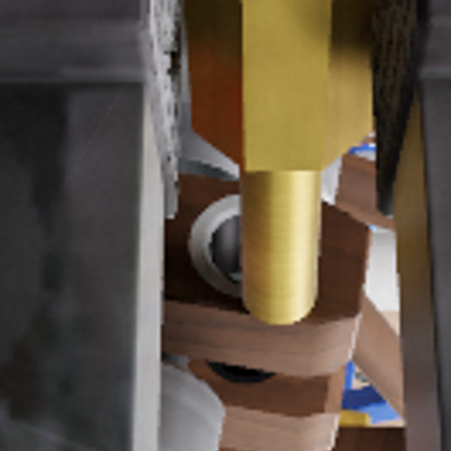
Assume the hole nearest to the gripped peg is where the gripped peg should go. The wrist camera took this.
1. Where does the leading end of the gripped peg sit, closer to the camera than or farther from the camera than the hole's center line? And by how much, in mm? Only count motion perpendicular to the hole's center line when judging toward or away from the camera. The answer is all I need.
closer, 4.7 mm

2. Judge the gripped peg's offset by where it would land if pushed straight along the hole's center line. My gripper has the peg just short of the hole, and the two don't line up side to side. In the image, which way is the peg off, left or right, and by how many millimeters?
Right, 1.9 mm

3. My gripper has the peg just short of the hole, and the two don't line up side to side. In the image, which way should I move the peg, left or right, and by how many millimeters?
Left, 1.9 mm
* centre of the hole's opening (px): [252, 245]
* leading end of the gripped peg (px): [278, 300]
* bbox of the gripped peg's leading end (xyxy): [242, 269, 315, 331]
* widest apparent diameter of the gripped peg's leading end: 73 px
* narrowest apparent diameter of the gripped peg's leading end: 61 px
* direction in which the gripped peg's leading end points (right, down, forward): [0.03, 0.62, 0.78]
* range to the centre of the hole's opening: 9.3 cm
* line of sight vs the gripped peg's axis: 33.1 deg
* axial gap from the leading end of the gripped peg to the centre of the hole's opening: 0.4 mm
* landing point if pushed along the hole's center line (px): [278, 303]
